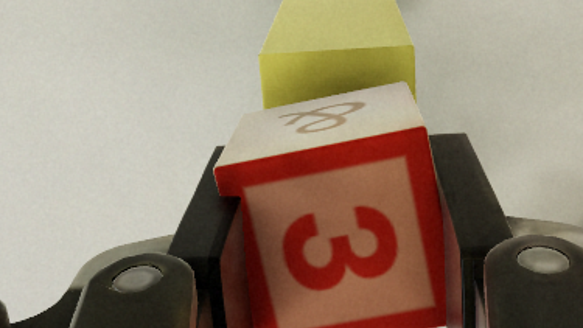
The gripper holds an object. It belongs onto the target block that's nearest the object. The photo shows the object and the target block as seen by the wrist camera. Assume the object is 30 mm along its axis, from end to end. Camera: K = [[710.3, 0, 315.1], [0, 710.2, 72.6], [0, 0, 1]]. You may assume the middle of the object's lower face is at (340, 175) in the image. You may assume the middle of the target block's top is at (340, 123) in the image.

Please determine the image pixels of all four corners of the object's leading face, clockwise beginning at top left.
(240, 113), (406, 79), (437, 236), (278, 266)

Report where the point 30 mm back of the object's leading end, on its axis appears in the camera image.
(340, 247)

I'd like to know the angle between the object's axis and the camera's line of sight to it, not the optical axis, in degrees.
19°

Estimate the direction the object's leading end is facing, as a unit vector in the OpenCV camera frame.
[0.03, -0.19, 0.98]

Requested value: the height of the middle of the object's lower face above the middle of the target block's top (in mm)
6.1 mm

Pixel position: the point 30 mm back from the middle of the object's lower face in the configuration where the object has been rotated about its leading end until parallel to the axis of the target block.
(340, 264)

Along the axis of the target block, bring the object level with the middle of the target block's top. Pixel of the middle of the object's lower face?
(340, 162)

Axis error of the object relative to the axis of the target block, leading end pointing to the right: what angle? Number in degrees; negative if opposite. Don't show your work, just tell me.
0

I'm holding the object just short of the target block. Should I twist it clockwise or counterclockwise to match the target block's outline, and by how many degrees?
Clockwise, 8 degrees.

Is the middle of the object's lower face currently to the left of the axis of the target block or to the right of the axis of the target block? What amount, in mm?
0.0 mm

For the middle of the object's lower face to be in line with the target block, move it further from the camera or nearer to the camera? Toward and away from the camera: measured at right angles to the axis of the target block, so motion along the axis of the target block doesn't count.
Nearer

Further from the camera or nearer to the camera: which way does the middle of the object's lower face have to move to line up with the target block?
Nearer

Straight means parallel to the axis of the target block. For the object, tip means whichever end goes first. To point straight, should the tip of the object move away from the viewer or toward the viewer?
toward

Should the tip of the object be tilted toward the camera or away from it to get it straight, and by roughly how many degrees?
Toward the camera, 5°

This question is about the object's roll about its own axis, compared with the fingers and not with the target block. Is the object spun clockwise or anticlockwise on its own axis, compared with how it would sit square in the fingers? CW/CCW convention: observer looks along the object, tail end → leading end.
Anticlockwise
